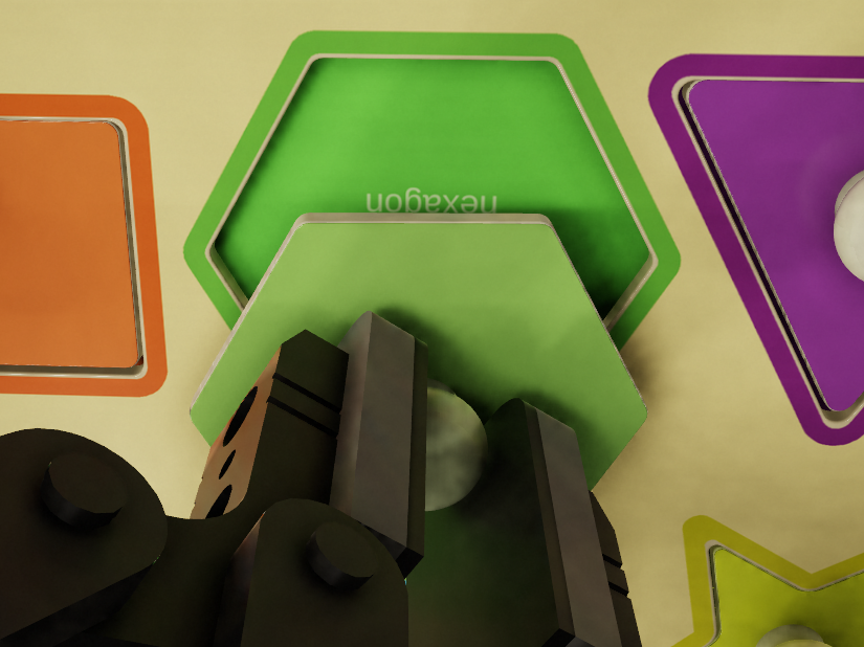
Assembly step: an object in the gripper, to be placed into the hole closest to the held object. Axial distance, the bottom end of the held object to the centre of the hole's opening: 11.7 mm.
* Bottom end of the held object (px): (418, 401)
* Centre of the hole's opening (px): (430, 257)
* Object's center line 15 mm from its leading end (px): (425, 469)
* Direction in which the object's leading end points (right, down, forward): [-0.03, -0.45, 0.89]
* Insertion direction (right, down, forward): [0.05, -0.43, 0.90]
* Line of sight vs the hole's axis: 19°
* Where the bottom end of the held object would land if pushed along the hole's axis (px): (420, 359)
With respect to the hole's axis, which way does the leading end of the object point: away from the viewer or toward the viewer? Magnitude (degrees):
Toward, 1°
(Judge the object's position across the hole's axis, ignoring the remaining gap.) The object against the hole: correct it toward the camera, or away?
toward the camera
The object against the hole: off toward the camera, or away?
away
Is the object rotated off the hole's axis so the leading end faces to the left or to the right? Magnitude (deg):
Left, 4°
